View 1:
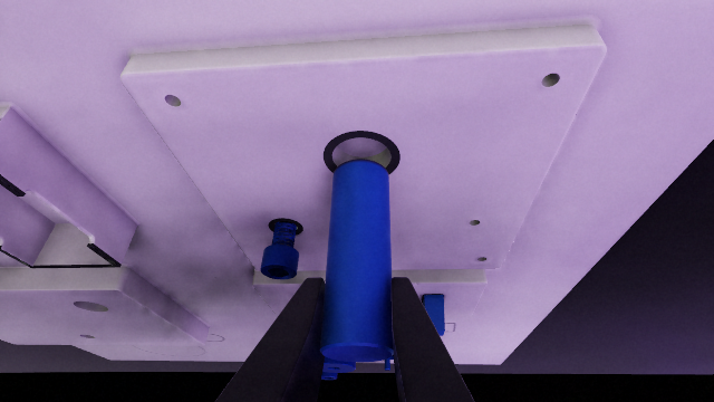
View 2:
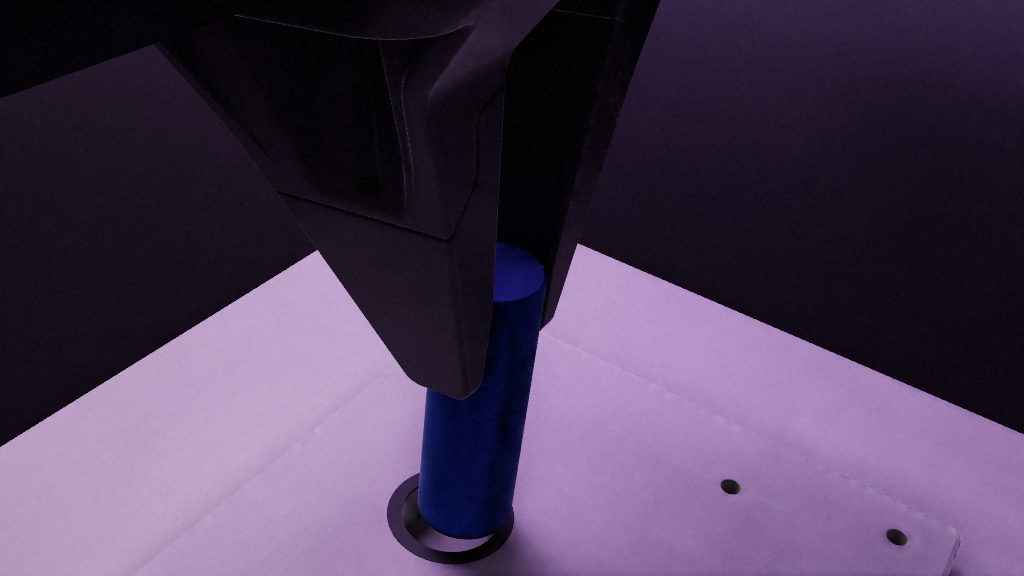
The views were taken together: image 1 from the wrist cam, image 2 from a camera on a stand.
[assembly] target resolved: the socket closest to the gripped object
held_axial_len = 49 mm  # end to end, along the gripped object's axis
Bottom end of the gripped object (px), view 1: (361, 176)
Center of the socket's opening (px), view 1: (361, 158)
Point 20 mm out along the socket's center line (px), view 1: (359, 216)
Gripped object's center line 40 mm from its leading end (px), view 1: (357, 312)
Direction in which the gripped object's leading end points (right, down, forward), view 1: [0.02, -0.82, 0.57]
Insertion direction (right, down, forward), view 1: [0.03, -0.82, 0.57]
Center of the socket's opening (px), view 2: (450, 513)
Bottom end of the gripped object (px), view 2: (464, 504)
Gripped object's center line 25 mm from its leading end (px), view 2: (477, 395)
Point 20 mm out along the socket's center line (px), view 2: (458, 429)
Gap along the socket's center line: 4.3 mm
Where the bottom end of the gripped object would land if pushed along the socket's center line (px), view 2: (462, 521)
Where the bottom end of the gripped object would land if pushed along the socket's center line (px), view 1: (361, 164)

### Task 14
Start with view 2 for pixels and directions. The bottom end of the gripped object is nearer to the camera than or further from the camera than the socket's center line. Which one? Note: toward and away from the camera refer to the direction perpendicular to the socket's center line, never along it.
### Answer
Nearer

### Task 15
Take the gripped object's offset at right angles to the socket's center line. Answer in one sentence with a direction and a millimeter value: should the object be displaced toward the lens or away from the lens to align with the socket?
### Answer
It should be displaced 1.7 mm away from the lens.

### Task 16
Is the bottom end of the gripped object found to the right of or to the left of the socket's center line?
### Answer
Right

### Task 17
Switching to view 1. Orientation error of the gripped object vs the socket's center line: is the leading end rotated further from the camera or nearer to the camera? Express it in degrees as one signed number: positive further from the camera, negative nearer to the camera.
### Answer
-0.4
